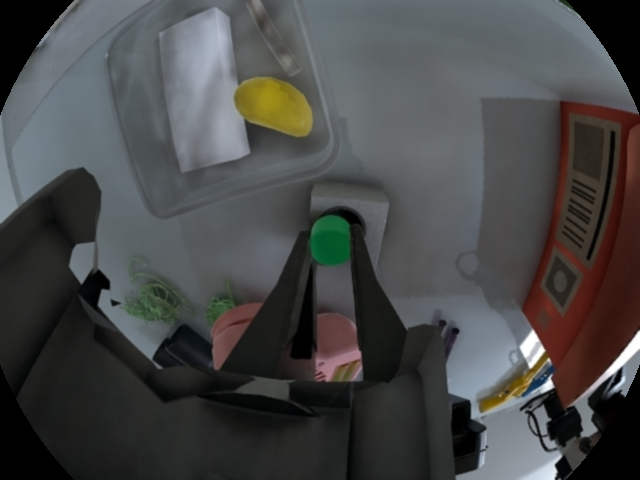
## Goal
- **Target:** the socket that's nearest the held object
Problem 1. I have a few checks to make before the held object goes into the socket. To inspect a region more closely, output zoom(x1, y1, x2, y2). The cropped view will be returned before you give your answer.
zoom(270, 180, 380, 290)
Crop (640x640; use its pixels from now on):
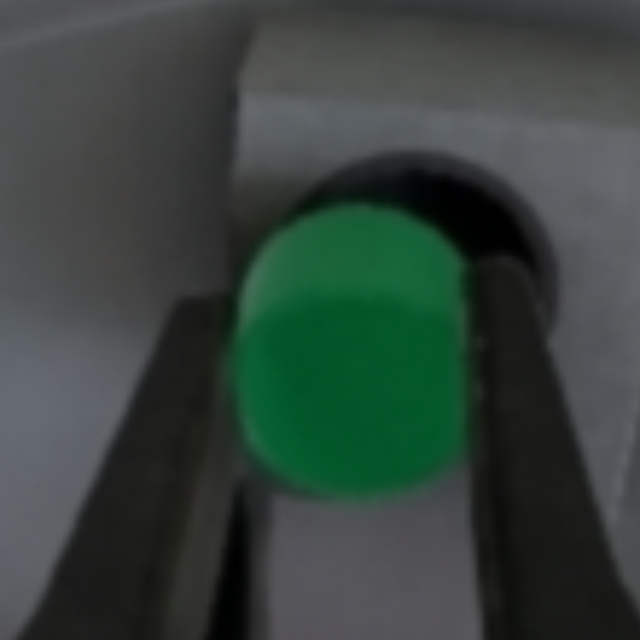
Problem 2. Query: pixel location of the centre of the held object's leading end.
(360, 313)
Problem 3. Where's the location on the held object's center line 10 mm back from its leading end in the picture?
(355, 383)
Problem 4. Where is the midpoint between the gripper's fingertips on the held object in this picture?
(356, 310)
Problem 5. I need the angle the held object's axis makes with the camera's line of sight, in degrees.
35°
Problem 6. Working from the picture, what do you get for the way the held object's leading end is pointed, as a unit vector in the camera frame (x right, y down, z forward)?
[0.09, -0.59, 0.81]
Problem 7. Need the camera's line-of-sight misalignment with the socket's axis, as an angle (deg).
27°
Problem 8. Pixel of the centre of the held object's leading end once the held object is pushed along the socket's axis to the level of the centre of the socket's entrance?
(362, 294)
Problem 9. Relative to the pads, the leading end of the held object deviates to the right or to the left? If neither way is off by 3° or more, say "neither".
neither
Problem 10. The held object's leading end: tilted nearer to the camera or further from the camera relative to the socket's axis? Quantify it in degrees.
nearer, 7°
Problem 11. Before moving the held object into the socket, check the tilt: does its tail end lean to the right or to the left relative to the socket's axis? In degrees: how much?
0°
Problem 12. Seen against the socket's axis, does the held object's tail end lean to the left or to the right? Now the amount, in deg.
0°
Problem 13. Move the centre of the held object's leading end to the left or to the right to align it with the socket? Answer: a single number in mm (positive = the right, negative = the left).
+4.5
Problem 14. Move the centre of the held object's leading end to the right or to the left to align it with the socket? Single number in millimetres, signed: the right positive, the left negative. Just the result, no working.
+4.5
